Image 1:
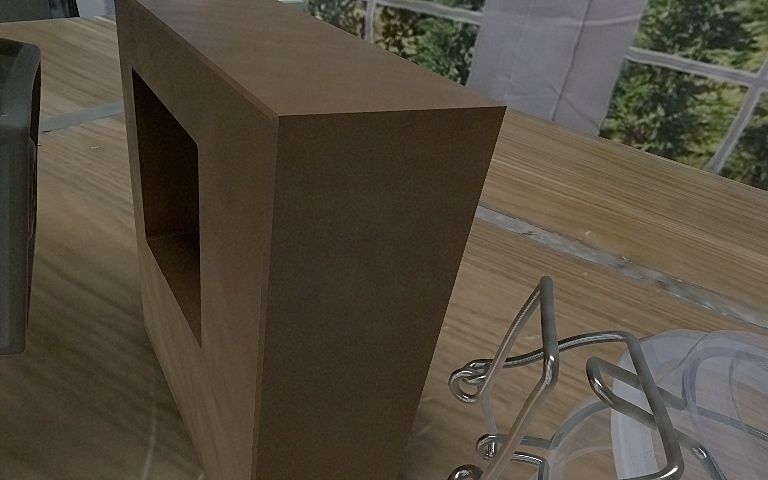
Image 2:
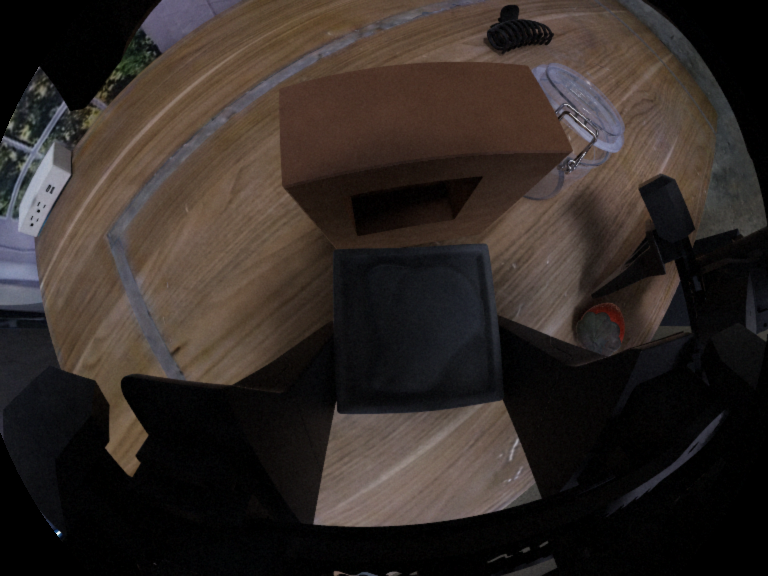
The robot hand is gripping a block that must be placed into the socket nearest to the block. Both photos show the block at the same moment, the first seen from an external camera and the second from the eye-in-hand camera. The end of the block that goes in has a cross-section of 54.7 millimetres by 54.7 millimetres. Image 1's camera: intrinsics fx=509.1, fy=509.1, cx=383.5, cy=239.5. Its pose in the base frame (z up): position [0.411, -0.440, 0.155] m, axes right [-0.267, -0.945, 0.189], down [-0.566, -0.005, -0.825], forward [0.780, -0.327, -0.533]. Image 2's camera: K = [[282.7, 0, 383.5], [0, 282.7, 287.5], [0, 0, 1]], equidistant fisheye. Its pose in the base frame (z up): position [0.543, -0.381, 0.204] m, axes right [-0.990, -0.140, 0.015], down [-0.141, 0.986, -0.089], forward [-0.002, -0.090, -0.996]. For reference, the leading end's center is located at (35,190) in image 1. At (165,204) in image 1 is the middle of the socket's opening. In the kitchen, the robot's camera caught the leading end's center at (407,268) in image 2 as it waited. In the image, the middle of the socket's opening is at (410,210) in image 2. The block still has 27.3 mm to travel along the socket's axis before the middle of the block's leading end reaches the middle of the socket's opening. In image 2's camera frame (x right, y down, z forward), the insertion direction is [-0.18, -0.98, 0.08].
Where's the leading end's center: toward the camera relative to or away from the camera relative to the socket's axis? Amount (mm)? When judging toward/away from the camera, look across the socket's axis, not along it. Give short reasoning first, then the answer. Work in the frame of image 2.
Image 2: leading end at (407,268), socket at (410,210)
Image 1: leading end at (35,190), socket at (165,204)
Let g be the gap along the axis, d the offset away from image 2's camera, and s the offset to the right in image 2
s ≈ -6.5 mm
In image 2 it looks 24.1 mm out along the axis: 0.94 g + 0.33 d + 0.01 s = 24.1
In image 1 it looks -7.1 mm across the axis (down is positive): 0.92 d + 0.38 s = -7.1
Solving: g = 27.5 mm, d = -5.0 mm
=> 5.0 mm toward
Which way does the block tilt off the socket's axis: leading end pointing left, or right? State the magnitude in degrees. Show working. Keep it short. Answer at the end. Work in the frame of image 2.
Leading end at (407,268)
50 mm back along its center line: (414,386)
If it were straight, that would be at (428,381)
The difference has a component of 13.2 px left
At about 2.39 px/mm, that's 13.2 / 2.39 = 5.5 mm
Its rear end leans asin(5.5 / 50) = 6° that way, so its leading end points right
=> 6° right
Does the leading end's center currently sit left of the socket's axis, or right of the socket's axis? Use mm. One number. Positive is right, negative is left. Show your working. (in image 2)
Leading end at (407,268), socket at (410,210)
Gap along the axis ≈ 27.3 mm
Pushed straight in, it lands at (395,209)
Its miss has a component of 14.1 px left
Scale that way ≈ 2.18 px/mm
Offset = 14.1 / 2.18 = 6.5 mm
=> -6.5
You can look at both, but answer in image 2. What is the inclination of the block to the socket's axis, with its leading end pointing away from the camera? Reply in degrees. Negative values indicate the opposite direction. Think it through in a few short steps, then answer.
If it were straight, the block would be seen about 82° from end-on
It's seen about 72° from end-on
Its rear end leans 82 - 72 = 10° toward the camera, so its leading end points away from the camera
=> 10
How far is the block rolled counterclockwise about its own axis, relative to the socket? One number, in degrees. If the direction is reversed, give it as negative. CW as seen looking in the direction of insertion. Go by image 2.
-1
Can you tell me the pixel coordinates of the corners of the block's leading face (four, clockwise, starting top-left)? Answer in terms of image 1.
(42,44), (37,228), (27,357), (30,125)
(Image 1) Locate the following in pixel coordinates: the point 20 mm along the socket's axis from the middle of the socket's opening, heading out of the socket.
(78,215)
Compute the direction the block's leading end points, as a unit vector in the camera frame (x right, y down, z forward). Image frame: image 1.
[0.84, 0.03, 0.54]
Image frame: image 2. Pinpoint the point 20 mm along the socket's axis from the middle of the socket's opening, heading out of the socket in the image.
(419,251)
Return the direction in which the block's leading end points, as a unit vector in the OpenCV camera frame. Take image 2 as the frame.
[-0.05, -0.97, 0.25]
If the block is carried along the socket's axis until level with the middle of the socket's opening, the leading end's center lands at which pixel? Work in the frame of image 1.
(157,178)
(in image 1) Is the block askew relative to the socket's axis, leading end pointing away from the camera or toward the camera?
Toward
